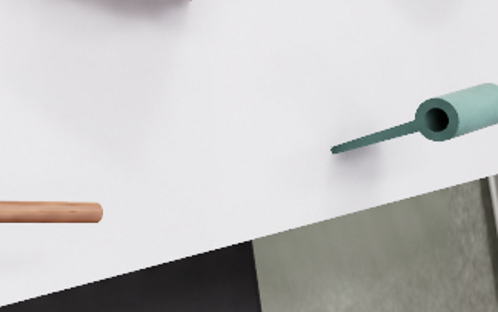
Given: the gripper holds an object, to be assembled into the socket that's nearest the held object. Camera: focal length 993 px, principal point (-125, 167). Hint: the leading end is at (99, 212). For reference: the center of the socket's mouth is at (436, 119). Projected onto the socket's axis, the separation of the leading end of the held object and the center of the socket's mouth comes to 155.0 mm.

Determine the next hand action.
Swing the object's rear end 15 degrees down in the image and 12 degrees closer to the camera, pivoting on its leading end. Shift the object 2 mm down in the image and 6 mm farther from the camera. Then slide it straight in.

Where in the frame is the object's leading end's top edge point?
(98, 202)

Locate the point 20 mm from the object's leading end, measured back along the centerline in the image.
(23, 211)

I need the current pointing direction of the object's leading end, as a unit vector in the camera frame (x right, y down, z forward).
[0.96, 0.02, 0.27]

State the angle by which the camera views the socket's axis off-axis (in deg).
31 degrees

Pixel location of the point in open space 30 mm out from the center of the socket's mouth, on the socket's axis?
(382, 136)

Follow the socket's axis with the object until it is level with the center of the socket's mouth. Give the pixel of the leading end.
(450, 108)

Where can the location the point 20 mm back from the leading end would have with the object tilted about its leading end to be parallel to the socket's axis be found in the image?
(36, 231)
